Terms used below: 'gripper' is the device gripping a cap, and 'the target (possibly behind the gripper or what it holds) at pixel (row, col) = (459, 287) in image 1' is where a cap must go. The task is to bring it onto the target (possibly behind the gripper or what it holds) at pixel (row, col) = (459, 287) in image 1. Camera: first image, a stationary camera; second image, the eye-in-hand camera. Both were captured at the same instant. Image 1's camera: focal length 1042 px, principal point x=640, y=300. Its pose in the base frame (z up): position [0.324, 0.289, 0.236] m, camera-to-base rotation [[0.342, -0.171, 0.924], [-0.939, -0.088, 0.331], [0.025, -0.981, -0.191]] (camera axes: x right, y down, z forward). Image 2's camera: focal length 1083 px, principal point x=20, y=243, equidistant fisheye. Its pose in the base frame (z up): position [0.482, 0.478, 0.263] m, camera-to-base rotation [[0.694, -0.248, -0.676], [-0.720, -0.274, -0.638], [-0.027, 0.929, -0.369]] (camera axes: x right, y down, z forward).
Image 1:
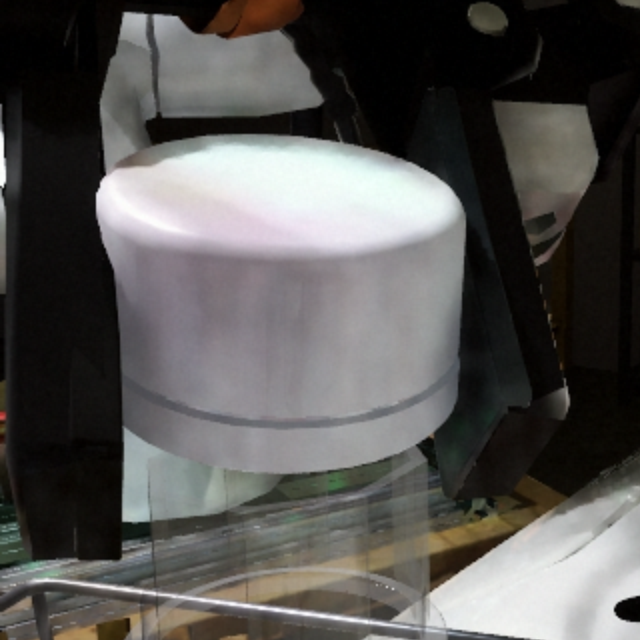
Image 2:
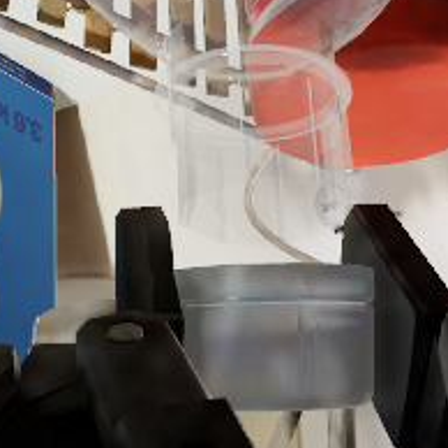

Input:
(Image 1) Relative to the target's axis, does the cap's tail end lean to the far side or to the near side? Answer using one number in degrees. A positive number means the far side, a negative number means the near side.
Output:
-15.4
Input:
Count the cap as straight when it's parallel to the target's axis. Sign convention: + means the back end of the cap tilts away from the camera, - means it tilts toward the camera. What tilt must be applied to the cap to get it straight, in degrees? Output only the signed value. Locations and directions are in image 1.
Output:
+15.4
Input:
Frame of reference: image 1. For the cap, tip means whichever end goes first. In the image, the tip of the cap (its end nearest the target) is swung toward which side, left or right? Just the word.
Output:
left
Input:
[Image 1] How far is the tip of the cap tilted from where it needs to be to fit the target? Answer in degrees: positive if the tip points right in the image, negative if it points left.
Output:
-3.0°
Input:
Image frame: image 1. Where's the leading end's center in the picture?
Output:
x=287, y=380
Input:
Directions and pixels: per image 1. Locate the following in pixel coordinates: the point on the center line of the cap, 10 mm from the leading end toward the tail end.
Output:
x=289, y=284
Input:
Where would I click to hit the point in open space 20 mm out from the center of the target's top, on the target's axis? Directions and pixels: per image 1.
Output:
x=278, y=255
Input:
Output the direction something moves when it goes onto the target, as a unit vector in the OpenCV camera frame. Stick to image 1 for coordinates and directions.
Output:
[-0.03, 0.98, 0.19]
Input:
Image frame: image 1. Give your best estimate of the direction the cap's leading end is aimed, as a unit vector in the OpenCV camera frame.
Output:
[-0.16, 0.90, 0.41]
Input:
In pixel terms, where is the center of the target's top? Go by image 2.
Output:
x=265, y=213
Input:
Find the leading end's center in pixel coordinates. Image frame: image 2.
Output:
x=267, y=271
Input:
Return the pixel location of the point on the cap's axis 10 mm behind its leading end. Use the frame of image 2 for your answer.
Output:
x=268, y=341
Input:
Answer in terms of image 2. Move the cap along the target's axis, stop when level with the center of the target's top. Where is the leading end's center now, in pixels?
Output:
x=264, y=218
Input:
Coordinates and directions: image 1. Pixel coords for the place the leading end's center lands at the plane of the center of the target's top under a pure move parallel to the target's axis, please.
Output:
x=290, y=464
